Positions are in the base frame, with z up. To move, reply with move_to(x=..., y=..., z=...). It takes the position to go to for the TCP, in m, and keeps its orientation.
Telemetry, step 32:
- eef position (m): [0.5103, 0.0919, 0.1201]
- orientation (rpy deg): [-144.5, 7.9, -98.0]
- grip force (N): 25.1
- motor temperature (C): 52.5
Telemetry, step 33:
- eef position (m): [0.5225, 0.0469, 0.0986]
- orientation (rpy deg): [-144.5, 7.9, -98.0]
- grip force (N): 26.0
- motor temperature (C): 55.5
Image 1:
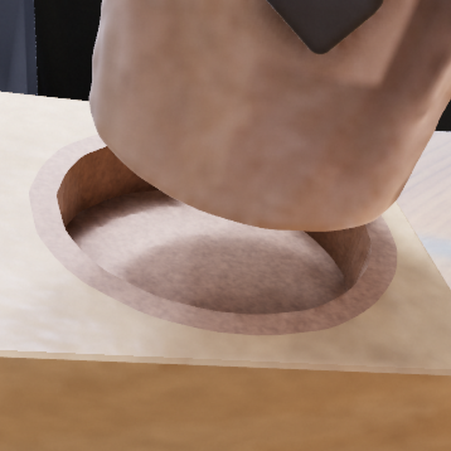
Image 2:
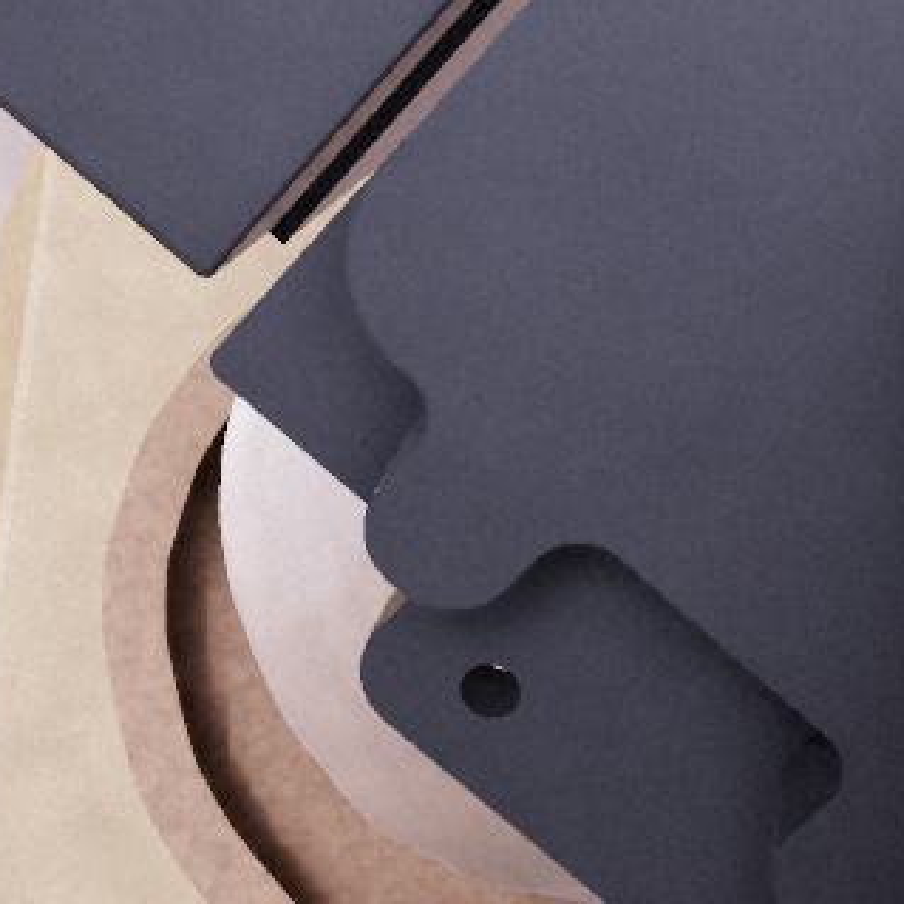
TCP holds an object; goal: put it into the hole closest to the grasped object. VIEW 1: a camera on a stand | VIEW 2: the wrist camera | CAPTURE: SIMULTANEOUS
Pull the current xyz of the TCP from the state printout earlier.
[0.5225, 0.0469, 0.0986]
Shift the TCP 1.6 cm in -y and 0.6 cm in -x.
move_to(x=0.5165, y=0.0309, z=0.0986)
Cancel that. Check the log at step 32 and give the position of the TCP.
[0.5103, 0.0919, 0.1201]
